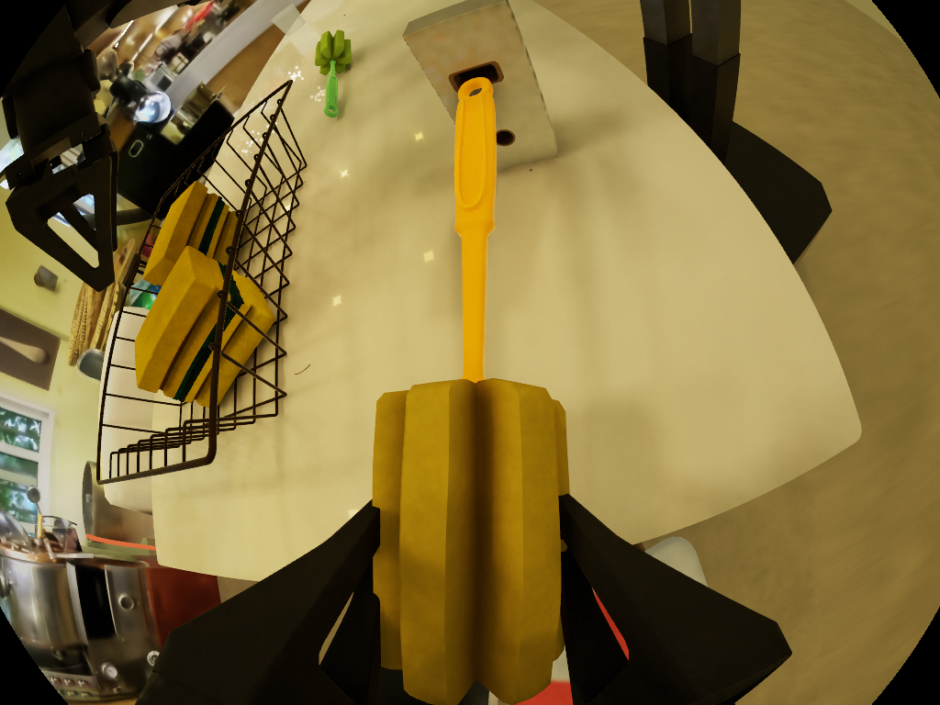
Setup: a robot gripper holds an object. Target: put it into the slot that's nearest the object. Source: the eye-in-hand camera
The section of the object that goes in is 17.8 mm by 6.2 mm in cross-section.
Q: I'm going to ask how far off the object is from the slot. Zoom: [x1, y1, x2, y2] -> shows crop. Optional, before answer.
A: [400, 40, 520, 160]
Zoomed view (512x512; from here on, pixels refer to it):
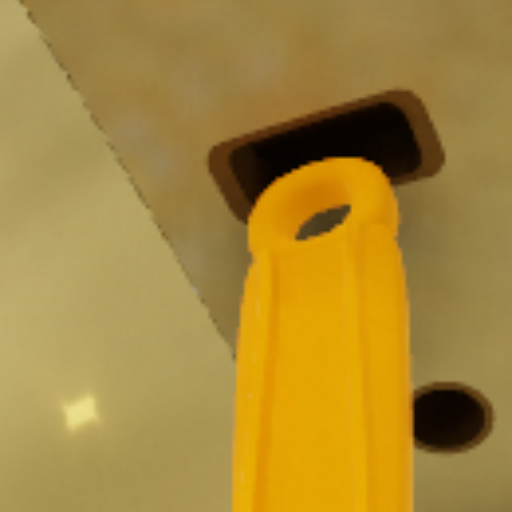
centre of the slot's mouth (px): (325, 158)
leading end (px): (323, 176)
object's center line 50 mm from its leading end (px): (321, 405)
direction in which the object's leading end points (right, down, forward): [0.01, -0.95, 0.31]
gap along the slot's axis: 1.4 mm
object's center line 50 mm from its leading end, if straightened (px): (317, 404)
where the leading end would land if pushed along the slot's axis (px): (323, 171)
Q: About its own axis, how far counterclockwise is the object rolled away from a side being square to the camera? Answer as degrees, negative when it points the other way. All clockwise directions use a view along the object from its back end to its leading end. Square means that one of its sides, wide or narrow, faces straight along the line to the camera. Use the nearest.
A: 22
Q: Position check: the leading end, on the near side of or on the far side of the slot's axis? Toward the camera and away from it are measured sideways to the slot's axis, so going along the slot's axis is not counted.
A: far side
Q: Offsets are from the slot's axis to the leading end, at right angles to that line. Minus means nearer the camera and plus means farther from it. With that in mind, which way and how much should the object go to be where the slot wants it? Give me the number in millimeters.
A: -2.0 mm
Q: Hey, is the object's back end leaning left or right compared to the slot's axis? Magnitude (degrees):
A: 0 degrees
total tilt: 0 degrees
